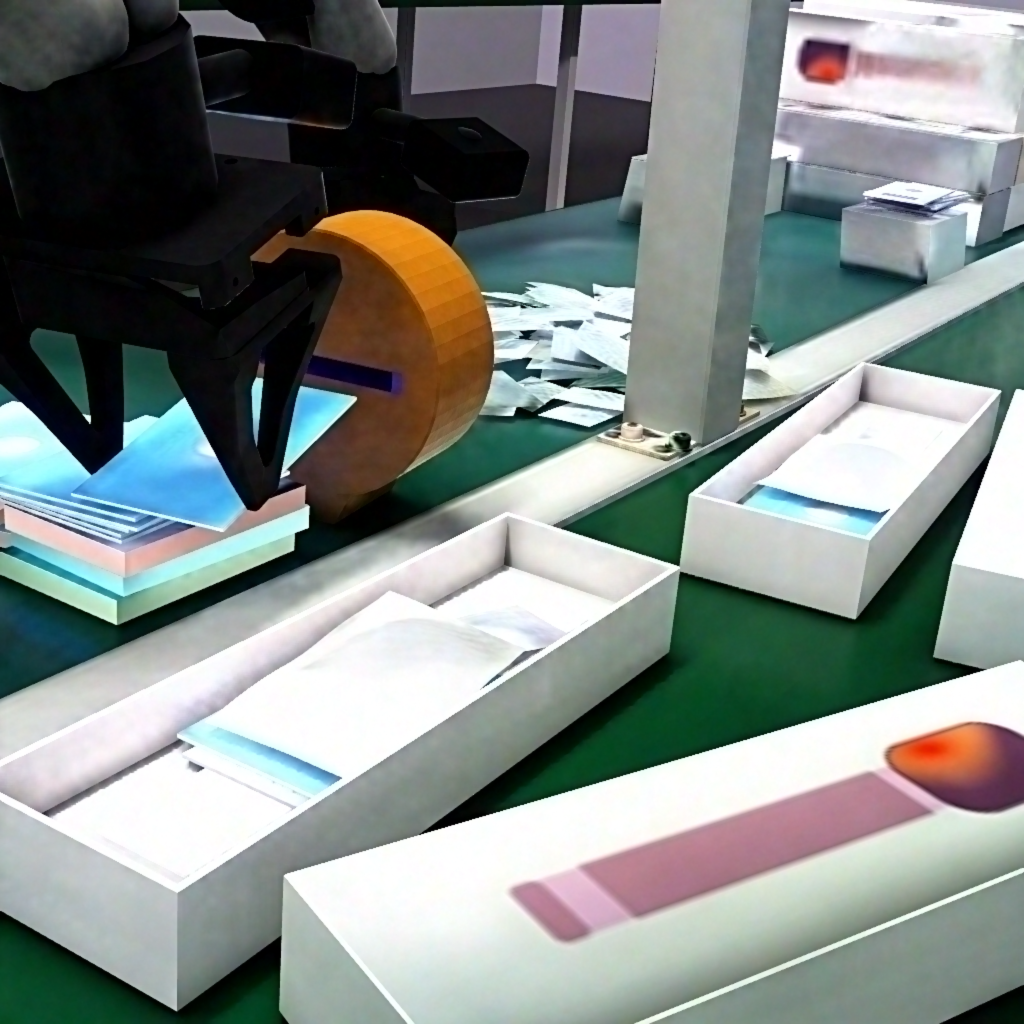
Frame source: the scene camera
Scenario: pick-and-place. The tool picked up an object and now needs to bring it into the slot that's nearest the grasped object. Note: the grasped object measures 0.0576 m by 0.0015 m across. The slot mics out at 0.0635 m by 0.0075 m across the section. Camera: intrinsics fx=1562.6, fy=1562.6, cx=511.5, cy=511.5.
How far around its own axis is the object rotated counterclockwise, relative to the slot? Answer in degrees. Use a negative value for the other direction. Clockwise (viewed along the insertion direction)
1
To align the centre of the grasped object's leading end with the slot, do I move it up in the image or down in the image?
up
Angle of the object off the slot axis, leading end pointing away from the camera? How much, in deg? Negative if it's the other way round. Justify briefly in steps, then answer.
Leading end at (285, 384)
50 mm back along its center line: (208, 454)
If it were straight, that would be at (203, 420)
The difference has a component of 12.9 px farther from the camera
At about 2.38 px/mm, that's 12.9 / 2.38 = 5.4 mm
Its rear end leans asin(5.4 / 50) = 6° that way, so its leading end points closer to the camera
Answer: -6
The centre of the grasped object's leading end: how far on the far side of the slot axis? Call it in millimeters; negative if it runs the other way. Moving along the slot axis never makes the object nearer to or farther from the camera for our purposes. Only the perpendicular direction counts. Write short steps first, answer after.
Leading end at (285, 384), slot at (316, 365)
Gap along the axis ≈ 27.2 mm
Pushed straight in, it lands at (325, 367)
Its miss has a component of 7.4 px closer to the camera
Scale that way ≈ 2.23 px/mm
Offset = 7.4 / 2.23 = 3.3 mm
Answer: -3.3
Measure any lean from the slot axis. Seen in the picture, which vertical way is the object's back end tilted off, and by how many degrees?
Down, 13°
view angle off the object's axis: 44°
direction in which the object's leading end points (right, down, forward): [0.40, -0.53, 0.75]
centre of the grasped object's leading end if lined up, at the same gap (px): (276, 382)
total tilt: 14°
